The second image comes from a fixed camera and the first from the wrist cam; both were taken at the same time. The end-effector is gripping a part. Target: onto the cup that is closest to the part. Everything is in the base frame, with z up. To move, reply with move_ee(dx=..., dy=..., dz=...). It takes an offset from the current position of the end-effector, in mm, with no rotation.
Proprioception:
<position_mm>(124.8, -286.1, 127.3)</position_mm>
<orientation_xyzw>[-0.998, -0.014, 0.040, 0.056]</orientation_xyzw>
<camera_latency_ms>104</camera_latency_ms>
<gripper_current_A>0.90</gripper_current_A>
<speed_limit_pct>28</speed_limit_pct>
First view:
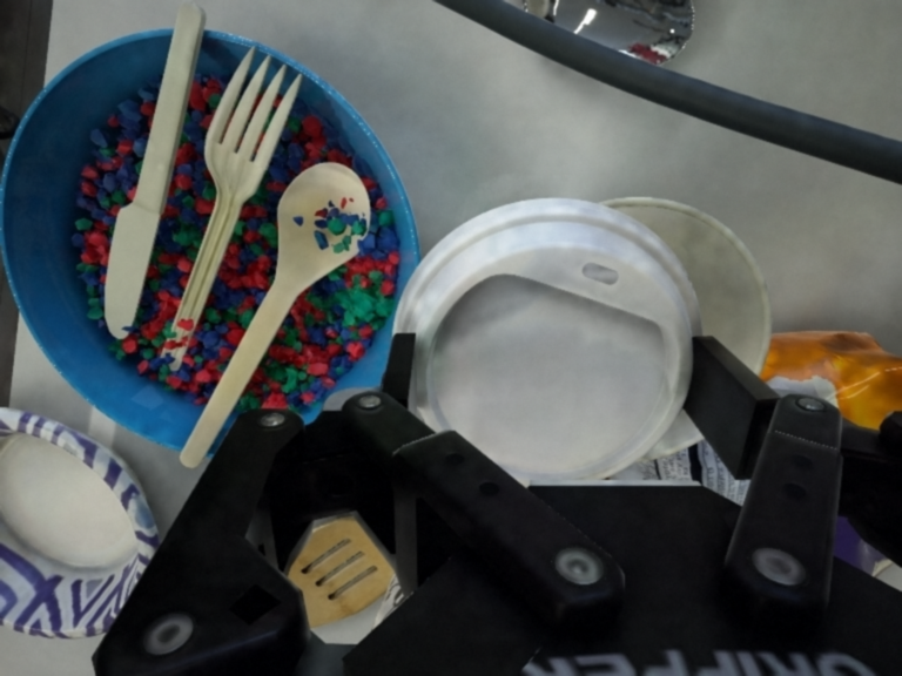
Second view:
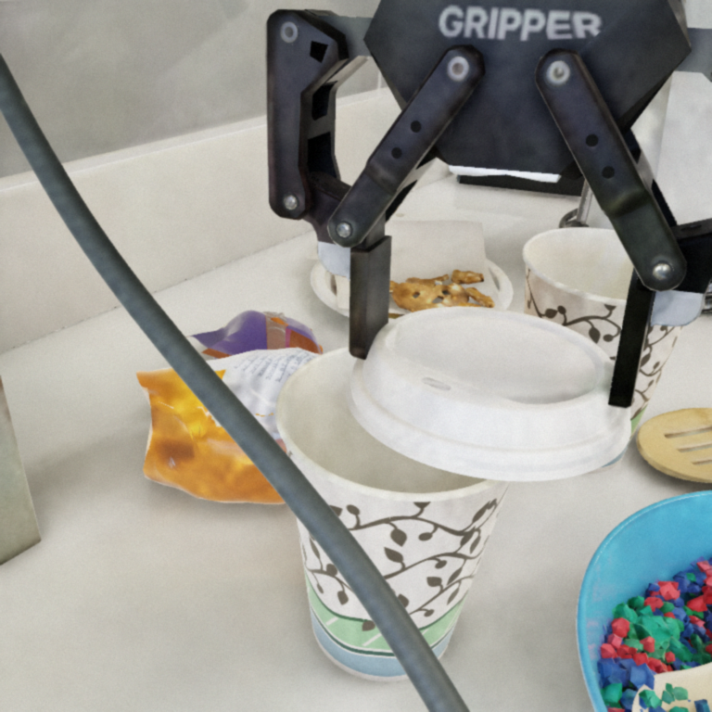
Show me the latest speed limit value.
28%
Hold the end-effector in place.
move_ee(dx=0.0, dy=0.0, dz=0.0)
